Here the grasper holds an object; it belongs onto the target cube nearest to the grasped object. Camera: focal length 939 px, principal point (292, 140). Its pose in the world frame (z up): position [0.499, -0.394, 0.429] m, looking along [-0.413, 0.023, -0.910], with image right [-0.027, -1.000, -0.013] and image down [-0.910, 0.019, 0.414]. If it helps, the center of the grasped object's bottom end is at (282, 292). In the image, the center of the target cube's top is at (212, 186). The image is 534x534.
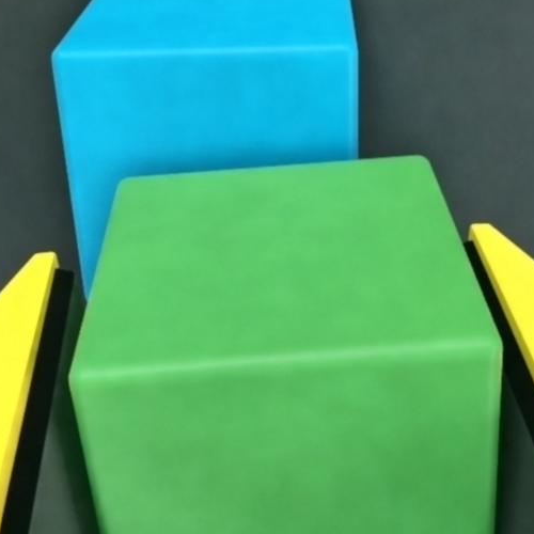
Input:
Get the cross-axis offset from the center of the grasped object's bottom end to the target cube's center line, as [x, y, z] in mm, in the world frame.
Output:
[10.2, 7.1, 0.0]
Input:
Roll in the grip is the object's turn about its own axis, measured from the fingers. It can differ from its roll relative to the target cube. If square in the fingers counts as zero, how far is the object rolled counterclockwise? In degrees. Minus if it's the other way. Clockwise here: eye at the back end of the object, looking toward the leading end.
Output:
1
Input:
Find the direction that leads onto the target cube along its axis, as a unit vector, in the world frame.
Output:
[0.00, 0.00, -1.00]
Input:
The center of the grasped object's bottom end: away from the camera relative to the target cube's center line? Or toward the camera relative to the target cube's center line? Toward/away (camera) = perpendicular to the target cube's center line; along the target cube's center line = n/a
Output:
away
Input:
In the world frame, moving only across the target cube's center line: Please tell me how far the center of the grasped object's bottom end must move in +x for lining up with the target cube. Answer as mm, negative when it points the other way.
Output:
10.2
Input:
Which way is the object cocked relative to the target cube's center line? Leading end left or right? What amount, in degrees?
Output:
left, 4 degrees
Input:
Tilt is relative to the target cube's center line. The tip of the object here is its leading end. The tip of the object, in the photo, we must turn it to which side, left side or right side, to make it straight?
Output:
right
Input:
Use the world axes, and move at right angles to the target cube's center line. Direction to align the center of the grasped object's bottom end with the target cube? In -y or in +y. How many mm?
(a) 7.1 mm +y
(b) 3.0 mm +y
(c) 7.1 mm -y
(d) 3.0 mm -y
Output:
a
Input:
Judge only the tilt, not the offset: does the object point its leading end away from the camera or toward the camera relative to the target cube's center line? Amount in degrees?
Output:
0 degrees
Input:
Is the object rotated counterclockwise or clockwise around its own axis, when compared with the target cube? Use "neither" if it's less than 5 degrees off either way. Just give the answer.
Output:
neither
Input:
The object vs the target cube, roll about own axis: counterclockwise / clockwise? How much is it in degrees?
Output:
counterclockwise, 2 degrees
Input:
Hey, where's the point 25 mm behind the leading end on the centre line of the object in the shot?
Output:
(295, 472)
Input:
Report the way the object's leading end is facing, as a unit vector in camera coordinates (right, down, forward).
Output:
[-0.05, -0.43, 0.90]
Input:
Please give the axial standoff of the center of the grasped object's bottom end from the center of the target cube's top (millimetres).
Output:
4.4 mm
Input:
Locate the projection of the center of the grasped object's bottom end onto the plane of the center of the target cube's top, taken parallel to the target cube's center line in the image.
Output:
(283, 269)
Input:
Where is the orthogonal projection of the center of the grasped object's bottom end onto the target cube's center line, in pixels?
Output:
(208, 206)
